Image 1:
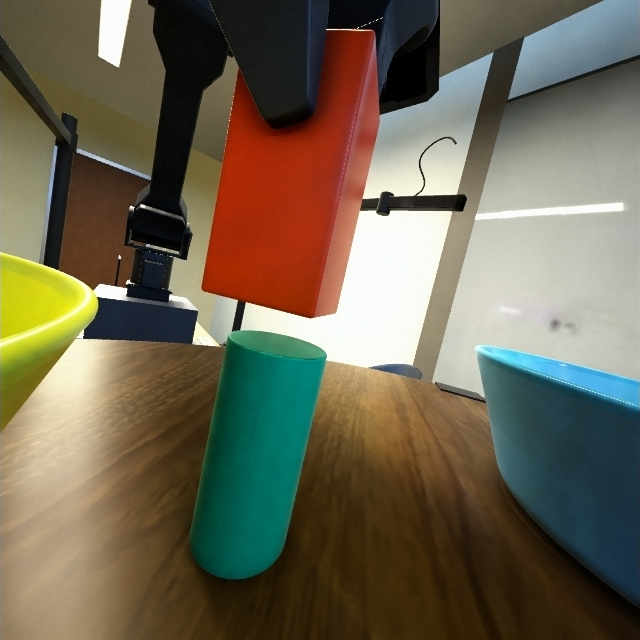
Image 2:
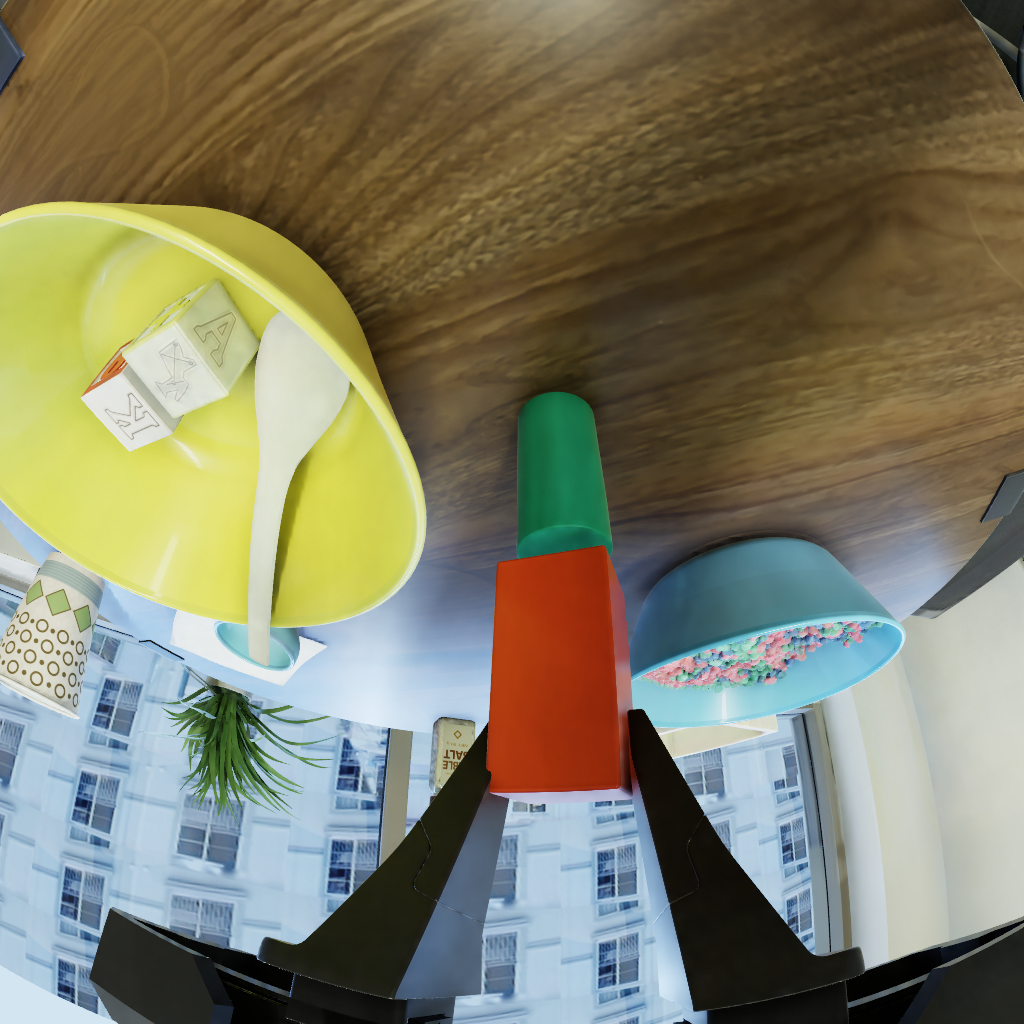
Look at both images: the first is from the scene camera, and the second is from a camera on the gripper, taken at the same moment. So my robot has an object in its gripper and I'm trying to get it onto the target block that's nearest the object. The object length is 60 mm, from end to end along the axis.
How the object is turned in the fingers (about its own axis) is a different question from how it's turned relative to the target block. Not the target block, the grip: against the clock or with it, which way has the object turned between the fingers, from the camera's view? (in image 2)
against
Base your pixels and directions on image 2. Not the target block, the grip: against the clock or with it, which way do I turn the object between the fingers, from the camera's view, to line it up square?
with
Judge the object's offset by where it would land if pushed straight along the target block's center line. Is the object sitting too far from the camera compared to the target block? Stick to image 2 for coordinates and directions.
No
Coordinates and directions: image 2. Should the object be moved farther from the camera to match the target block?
Yes
